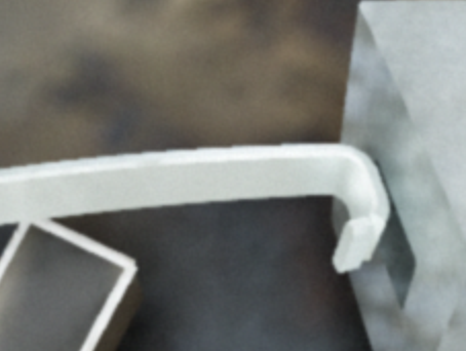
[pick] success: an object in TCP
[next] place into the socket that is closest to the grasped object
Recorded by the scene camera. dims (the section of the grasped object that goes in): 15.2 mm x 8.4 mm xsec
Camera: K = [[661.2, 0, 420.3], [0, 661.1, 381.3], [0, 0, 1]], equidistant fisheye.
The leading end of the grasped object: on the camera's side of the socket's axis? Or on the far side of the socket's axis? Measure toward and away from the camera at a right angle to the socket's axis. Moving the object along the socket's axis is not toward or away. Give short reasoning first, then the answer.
Leading end at (375, 204), socket at (388, 233)
Gap along the axis ≈ 2.7 mm
Pushed straight in, it lands at (395, 202)
Its miss has a component of 10.9 px towards the camera
Scale that way ≈ 2.16 px/mm
Offset = 10.9 / 2.16 = 5.0 mm
Answer: Camera's side
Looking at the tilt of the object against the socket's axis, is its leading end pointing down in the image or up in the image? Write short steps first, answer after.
Leading end at (375, 204)
30 mm back along its center line: (138, 221)
If it were straight, that would be at (142, 244)
The difference has a component of 22.5 px up in the image
At about 8.28 px/mm, that's 22.5 / 8.28 = 2.7 mm
Its rear end leans asin(2.7 / 30) = 5° that way, so its leading end points down in the image
Answer: Down
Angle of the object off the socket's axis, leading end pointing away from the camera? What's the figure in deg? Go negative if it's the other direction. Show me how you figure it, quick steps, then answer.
If it were straight, the object would be seen about 74° from end-on
It's seen about 68° from end-on
Its rear end leans 74 - 68 = 6° towards the camera, so its leading end points away from the camera
Answer: 6
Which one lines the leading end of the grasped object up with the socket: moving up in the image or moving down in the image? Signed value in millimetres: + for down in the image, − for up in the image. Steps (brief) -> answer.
Leading end at (375, 204), socket at (388, 233)
Gap along the axis ≈ 2.7 mm
Pushed straight in, it lands at (395, 202)
Its miss has a component of 30.7 px up in the image
Scale that way ≈ 7.39 px/mm
Offset = 30.7 / 7.39 = 4.2 mm
Answer: 4.2
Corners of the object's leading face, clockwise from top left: (371, 148), (398, 220), (379, 261), (355, 191)
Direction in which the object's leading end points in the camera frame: [0.90, -0.14, 0.41]
